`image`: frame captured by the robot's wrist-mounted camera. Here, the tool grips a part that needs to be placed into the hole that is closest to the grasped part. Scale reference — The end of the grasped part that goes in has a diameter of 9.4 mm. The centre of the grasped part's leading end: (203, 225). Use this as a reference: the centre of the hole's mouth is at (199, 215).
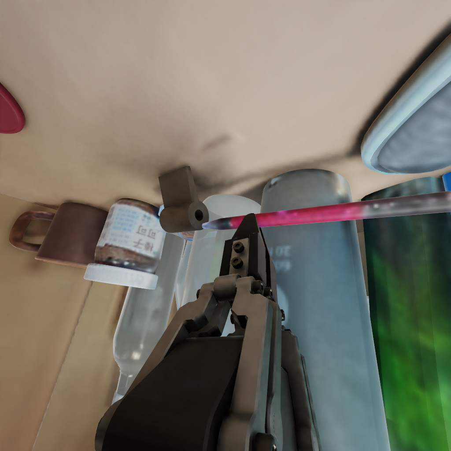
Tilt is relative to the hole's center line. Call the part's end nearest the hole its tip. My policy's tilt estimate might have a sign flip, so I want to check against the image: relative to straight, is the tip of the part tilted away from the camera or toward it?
The tip is tilted toward the camera.
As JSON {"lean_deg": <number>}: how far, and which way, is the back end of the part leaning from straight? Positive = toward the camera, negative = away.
{"lean_deg": -5}
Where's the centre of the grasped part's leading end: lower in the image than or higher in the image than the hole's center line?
lower
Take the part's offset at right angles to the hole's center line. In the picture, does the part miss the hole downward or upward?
It misses downward in the picture.
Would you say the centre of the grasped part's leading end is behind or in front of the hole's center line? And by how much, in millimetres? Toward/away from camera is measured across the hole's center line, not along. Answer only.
3 mm in front
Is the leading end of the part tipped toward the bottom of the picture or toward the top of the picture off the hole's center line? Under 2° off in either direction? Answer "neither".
neither
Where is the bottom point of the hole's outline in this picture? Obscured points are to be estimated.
(199, 220)
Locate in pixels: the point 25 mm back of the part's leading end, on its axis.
(228, 223)
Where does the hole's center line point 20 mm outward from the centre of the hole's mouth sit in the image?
(216, 212)
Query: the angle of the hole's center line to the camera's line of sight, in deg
46
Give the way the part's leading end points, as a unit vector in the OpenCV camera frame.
[-0.85, 0.08, 0.53]
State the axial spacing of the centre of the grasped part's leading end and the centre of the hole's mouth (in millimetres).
6
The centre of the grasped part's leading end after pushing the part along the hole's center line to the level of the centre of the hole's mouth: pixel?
(198, 226)
